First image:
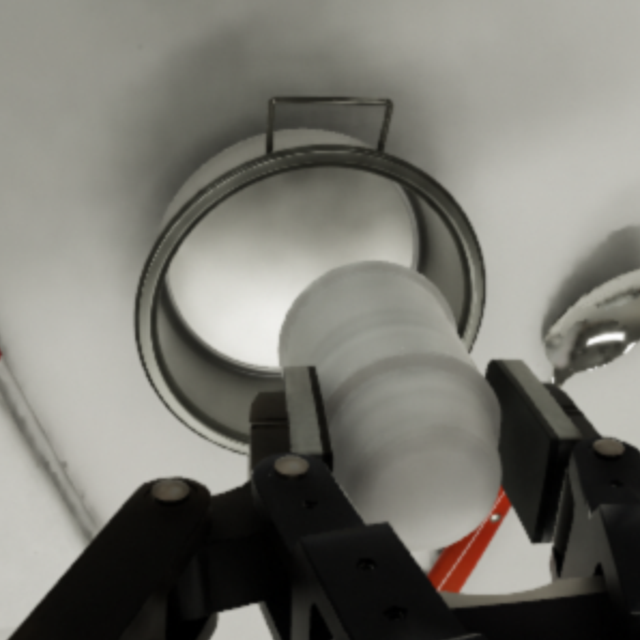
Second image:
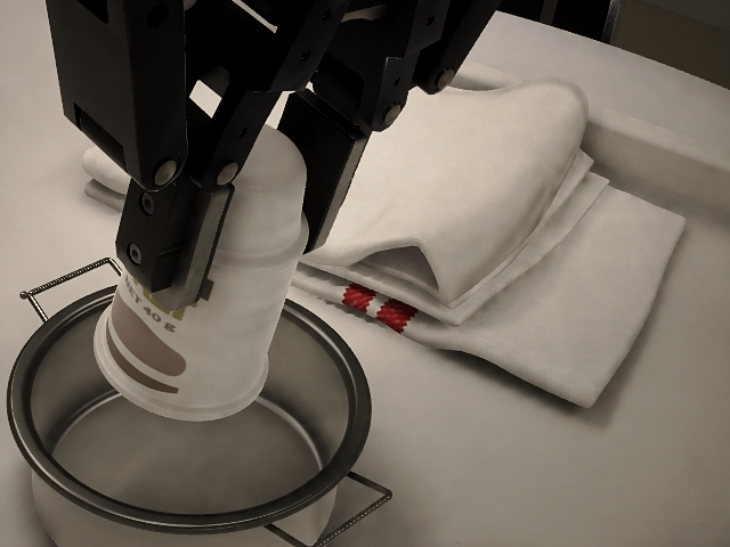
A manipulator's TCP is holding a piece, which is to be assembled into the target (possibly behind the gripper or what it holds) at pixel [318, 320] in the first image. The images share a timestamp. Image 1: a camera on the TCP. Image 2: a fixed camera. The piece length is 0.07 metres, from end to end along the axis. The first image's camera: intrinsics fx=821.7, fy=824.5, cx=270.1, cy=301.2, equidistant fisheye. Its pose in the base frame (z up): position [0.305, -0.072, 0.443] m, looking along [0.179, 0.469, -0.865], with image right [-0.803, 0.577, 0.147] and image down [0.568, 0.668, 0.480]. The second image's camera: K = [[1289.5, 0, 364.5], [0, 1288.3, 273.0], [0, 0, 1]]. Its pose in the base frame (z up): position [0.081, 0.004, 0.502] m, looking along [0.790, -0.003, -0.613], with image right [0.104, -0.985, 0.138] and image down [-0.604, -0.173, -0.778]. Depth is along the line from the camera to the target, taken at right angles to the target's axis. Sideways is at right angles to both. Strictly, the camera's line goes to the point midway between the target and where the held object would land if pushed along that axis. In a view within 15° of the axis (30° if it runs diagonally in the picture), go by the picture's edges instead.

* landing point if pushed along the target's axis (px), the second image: [177, 410]
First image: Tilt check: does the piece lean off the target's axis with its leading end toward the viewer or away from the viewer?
away
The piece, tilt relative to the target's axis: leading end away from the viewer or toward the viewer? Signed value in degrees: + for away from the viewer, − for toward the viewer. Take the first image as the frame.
11
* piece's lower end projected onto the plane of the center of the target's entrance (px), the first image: [349, 307]
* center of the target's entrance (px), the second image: [192, 389]
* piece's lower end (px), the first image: [367, 346]
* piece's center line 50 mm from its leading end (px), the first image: [408, 444]
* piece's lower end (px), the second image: [181, 354]
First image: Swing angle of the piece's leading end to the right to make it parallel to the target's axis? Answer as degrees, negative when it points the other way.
-1
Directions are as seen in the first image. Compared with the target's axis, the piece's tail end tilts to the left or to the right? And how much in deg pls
left, 1°
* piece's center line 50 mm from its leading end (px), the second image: [229, 210]
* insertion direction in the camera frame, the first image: [-0.15, -0.48, 0.86]
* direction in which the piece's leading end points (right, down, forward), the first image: [-0.06, -0.34, 0.94]
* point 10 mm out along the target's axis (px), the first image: [325, 339]
